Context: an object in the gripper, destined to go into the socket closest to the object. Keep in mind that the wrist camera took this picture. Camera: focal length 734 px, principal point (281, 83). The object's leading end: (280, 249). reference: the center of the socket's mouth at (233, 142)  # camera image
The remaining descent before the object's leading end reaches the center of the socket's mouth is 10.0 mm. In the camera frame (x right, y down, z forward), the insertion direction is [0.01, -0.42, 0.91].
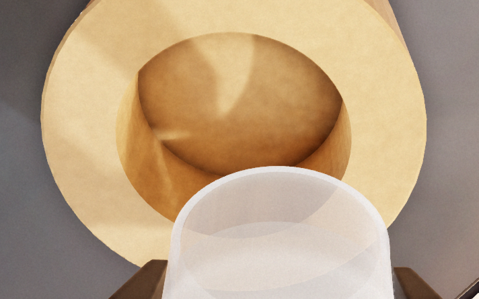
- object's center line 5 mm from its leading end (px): (279, 272)
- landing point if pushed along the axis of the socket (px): (280, 213)
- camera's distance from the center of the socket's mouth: 12.3 cm
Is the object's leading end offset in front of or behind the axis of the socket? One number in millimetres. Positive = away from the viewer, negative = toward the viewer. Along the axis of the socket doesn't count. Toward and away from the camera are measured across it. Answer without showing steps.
+14
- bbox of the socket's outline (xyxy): [115, 32, 351, 237]
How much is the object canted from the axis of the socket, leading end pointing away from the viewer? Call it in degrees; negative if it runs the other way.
-8
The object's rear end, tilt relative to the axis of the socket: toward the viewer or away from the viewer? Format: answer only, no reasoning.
away
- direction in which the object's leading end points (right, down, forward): [0.02, -0.54, 0.84]
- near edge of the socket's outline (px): (239, 32)
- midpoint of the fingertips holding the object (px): (279, 294)
